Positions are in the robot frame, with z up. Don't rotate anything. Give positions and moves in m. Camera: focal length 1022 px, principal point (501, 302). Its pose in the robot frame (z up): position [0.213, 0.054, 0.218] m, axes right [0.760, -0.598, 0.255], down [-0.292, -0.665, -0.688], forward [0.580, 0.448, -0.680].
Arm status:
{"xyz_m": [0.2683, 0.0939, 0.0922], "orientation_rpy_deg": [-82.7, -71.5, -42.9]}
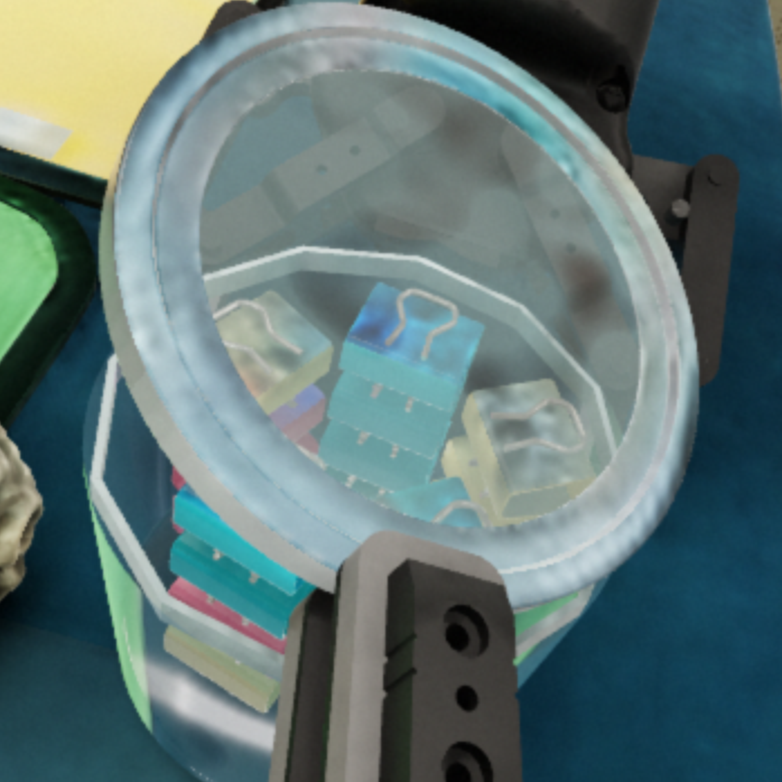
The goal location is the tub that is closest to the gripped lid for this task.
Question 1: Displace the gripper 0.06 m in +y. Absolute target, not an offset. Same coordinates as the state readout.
[0.2683, 0.1539, 0.0922]
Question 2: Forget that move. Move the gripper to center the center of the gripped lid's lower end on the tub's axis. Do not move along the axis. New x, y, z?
[0.2630, 0.0922, 0.0922]
